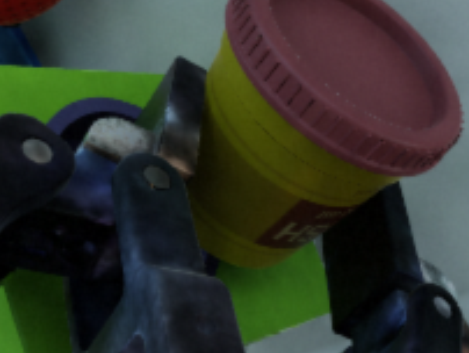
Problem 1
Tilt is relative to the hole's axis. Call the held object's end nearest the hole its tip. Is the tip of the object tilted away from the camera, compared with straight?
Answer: Yes
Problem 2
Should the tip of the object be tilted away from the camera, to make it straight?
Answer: No
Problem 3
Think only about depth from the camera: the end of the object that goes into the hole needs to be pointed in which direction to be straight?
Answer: Toward the camera
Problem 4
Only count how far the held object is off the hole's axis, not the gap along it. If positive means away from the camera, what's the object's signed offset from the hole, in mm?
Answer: +20.2 mm
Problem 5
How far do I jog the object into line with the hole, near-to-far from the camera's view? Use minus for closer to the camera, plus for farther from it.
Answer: -20.2 mm
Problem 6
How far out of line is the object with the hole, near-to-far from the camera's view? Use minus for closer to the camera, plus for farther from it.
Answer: +20.2 mm
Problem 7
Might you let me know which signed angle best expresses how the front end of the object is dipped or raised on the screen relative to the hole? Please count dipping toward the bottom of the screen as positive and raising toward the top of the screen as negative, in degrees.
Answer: +15.1°
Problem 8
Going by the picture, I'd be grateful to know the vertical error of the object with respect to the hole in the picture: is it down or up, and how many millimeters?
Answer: Down, 11.1 mm
